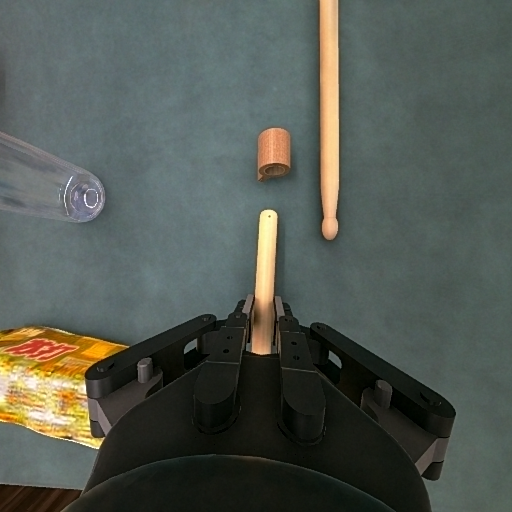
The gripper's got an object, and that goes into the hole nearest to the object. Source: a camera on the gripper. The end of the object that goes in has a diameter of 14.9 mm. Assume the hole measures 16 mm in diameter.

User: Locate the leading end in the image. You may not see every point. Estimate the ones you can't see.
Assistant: (269, 210)
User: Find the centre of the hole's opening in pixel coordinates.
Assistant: (274, 170)
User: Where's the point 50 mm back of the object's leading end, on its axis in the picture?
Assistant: (265, 268)
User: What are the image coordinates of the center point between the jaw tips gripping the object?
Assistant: (263, 309)
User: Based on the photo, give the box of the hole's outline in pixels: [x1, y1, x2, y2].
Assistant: [264, 166, 283, 174]
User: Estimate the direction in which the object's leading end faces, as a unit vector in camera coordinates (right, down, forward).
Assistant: [0.06, -0.99, 0.08]
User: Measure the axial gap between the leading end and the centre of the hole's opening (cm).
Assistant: 3.3 cm
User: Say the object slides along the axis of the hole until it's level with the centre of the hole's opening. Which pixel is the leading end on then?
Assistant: (268, 171)
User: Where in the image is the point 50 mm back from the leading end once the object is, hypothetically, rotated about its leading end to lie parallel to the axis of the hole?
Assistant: (269, 268)
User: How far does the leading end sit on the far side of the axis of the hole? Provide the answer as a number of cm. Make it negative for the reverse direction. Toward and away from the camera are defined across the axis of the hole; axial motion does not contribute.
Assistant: 0.2
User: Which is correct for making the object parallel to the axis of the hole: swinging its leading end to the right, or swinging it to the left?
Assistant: Left
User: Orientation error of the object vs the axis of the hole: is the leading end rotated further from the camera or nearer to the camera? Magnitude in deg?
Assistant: Further, 6°
